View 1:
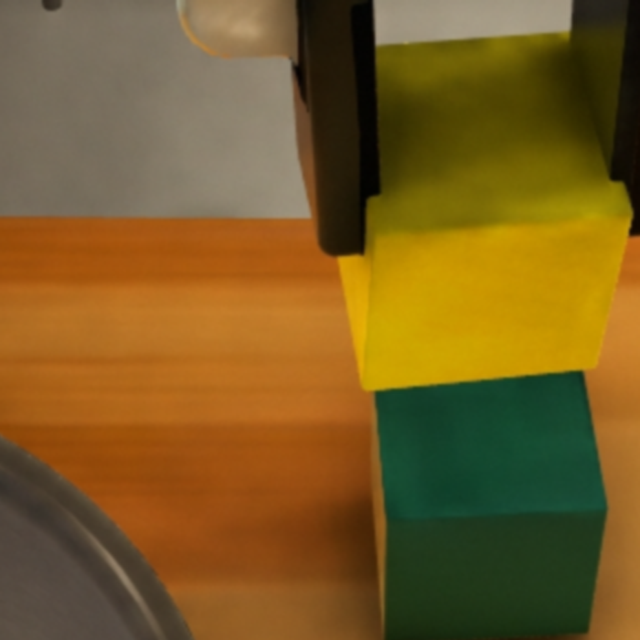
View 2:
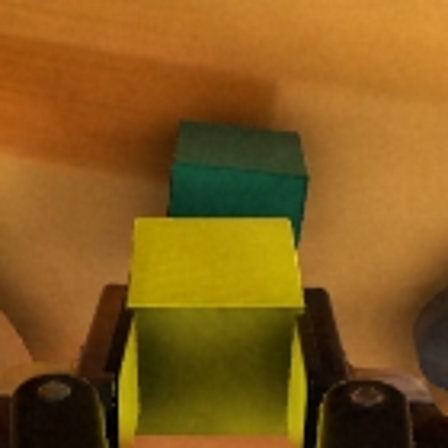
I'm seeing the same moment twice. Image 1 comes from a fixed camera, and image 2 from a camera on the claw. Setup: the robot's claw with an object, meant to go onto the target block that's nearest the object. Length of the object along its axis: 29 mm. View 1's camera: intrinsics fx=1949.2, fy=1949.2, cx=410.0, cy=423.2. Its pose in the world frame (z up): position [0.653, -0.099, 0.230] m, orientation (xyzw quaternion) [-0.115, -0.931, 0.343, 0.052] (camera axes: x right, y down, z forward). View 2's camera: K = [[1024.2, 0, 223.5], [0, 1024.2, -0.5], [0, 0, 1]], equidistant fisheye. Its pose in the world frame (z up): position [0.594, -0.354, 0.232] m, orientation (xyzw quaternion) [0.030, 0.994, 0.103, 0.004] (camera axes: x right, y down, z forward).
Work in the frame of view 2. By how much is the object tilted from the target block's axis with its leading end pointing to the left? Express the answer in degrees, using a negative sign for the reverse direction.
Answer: 2

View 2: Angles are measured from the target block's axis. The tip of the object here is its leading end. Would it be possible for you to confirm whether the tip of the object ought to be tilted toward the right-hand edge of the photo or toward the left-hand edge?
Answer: It ought to be tilted toward the right-hand edge.

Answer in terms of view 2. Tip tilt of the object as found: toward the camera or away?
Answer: As found, the tip is tilted 6° toward the camera.

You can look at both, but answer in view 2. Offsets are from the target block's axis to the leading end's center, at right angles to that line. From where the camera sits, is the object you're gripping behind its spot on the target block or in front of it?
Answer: In front

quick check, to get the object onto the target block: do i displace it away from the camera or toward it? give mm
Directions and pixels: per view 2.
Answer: away from the camera, 2 mm

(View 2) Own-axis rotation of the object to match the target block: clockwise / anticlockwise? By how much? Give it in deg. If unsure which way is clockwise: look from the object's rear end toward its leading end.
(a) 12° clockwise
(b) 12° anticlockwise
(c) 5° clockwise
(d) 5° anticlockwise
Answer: c

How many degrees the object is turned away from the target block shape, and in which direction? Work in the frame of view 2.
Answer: 5° counterclockwise

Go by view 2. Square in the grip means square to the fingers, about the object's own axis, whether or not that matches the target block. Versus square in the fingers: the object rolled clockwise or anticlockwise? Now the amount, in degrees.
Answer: 0°
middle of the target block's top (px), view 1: (486, 428)
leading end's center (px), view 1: (459, 289)
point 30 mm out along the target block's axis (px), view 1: (498, 270)
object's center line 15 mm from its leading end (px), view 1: (470, 210)
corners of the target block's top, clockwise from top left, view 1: (370, 352), (580, 343), (610, 510), (384, 521)
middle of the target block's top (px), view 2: (233, 232)
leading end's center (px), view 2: (211, 280)
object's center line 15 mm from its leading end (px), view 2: (212, 326)
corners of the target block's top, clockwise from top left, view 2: (172, 161), (310, 176), (291, 298), (158, 284)
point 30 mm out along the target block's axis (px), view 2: (234, 297)
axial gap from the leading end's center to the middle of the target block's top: 26 mm
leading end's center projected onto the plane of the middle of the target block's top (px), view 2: (213, 225)
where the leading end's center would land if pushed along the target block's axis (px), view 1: (452, 424)
